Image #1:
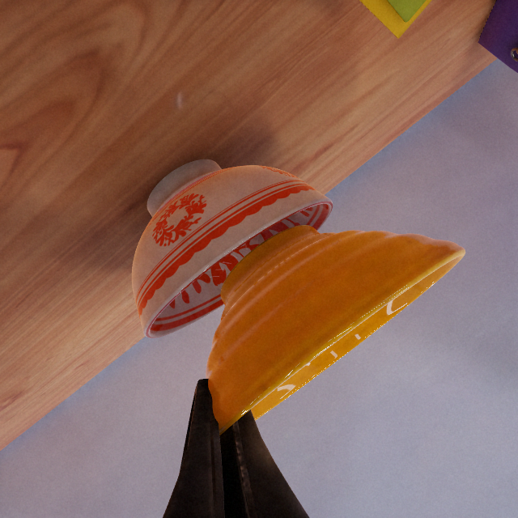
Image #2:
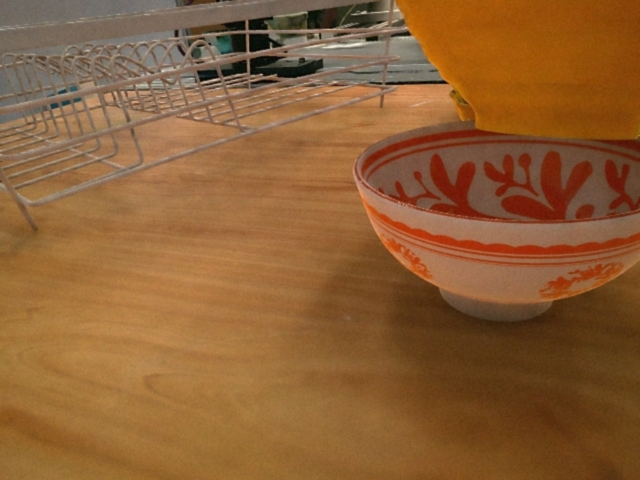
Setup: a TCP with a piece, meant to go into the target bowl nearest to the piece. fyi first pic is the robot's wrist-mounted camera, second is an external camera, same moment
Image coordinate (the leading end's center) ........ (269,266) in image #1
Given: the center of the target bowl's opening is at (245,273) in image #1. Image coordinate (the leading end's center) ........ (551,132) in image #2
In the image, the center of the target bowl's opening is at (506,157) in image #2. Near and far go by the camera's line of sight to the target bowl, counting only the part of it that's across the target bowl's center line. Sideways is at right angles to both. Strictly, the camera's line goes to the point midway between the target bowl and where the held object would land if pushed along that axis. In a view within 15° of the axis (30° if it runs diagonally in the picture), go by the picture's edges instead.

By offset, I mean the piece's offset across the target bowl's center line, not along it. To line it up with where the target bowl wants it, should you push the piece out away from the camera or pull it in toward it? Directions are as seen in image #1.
Push out

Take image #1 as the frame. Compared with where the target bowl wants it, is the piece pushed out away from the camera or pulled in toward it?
Pulled in

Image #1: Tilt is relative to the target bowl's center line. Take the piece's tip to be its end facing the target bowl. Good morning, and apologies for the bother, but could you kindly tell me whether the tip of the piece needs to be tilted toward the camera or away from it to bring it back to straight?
Toward

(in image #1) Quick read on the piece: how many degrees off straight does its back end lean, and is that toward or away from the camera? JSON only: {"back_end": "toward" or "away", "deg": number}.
{"back_end": "toward", "deg": 12}
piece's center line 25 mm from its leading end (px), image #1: (301,307)
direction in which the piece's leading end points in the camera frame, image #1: [-0.56, -0.74, 0.39]
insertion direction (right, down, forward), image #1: [-0.58, -0.79, 0.18]
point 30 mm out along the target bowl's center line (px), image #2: (514,74)
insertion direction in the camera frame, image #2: [0.09, 0.88, 0.46]
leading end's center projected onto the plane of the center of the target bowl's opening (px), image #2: (549,149)
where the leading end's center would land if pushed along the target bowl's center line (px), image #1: (261,255)
